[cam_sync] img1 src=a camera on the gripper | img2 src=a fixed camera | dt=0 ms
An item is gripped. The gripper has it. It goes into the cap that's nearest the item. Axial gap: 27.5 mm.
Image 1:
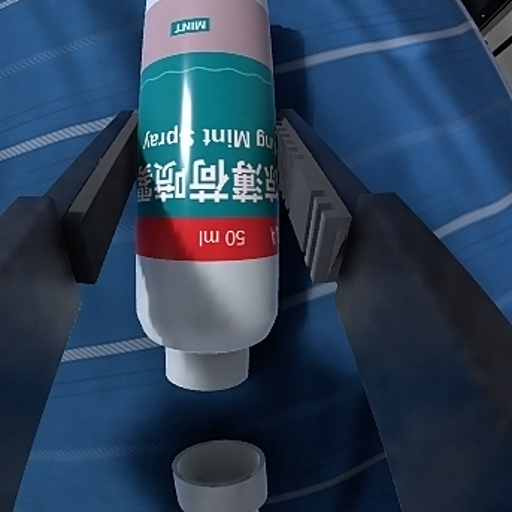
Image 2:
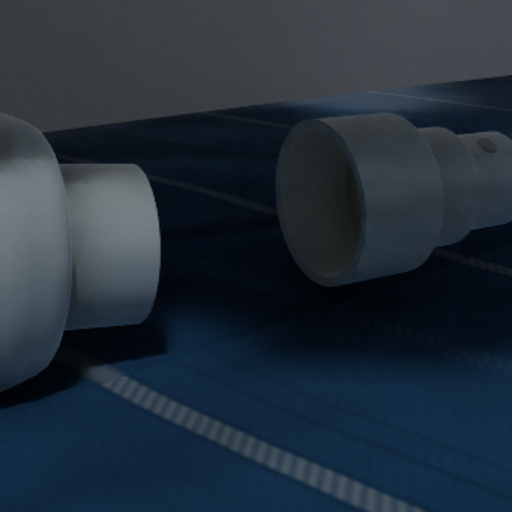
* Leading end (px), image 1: [207, 372]
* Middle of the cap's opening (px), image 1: [218, 461]
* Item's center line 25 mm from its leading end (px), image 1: [207, 279]
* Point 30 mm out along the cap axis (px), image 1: [207, 365]
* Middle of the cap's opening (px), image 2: [318, 203]
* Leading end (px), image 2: [133, 243]
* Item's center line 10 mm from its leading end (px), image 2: [49, 247]
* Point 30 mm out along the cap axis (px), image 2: [111, 233]
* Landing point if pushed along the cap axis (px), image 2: [319, 215]
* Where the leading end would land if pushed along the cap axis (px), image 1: [217, 458]
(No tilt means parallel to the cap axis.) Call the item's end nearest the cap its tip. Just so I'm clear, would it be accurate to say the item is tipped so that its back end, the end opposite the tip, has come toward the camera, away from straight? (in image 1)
Yes
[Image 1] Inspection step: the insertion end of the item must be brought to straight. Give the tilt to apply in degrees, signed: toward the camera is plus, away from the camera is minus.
5.1°
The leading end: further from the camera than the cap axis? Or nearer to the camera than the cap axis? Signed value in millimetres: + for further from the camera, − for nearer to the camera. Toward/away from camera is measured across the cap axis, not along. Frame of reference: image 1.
1.7
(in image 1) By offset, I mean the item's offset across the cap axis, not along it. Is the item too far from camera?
Yes
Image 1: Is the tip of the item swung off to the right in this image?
No.
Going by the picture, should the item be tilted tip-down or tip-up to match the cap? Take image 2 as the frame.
tip-up
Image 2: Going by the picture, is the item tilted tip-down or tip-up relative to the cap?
tip-down
